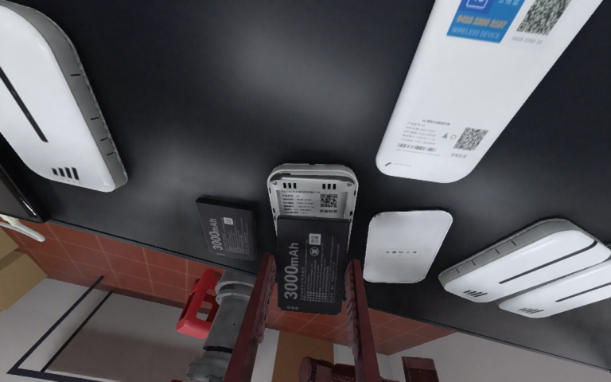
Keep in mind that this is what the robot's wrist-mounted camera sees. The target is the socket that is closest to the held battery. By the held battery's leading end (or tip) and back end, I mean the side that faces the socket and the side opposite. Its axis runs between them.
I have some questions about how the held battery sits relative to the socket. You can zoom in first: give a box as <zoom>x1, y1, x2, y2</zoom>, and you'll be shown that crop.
<zoom>230, 120, 430, 320</zoom>
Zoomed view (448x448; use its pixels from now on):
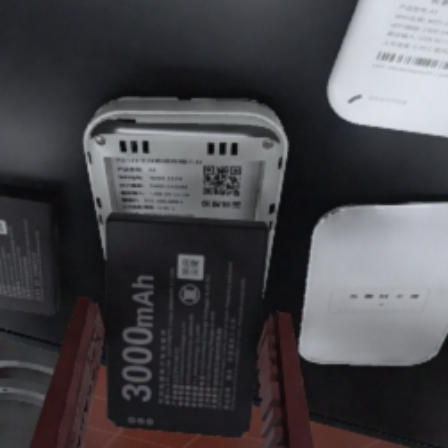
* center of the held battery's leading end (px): (182, 323)
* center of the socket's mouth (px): (184, 244)
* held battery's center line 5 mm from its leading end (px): (181, 332)
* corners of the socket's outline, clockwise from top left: (101, 155), (267, 159), (246, 311), (125, 304)
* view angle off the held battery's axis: 35 deg
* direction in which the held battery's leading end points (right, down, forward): [0.07, -0.24, 0.97]
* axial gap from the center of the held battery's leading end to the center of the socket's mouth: 24.0 mm
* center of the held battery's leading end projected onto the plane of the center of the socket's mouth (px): (186, 264)
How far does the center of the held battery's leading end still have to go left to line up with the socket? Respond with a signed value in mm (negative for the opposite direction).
1.1
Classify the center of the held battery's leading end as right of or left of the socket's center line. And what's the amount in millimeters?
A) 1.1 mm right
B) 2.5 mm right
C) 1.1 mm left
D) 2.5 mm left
A
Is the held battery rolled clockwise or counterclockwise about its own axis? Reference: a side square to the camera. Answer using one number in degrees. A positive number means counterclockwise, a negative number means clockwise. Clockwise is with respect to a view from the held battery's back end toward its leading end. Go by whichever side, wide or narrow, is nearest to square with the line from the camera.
1
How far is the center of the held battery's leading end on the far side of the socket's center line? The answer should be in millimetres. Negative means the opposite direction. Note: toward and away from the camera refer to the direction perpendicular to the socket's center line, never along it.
11.1
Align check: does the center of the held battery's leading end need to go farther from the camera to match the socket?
no
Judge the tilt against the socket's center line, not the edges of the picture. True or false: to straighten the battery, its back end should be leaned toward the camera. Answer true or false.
false
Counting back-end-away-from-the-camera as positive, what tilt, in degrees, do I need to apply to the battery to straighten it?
23 degrees
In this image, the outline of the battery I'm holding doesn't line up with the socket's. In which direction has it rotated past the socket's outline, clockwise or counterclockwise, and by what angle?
Clockwise, 2°.
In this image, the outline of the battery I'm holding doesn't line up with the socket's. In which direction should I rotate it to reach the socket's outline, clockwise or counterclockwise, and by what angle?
Counterclockwise, 2°.
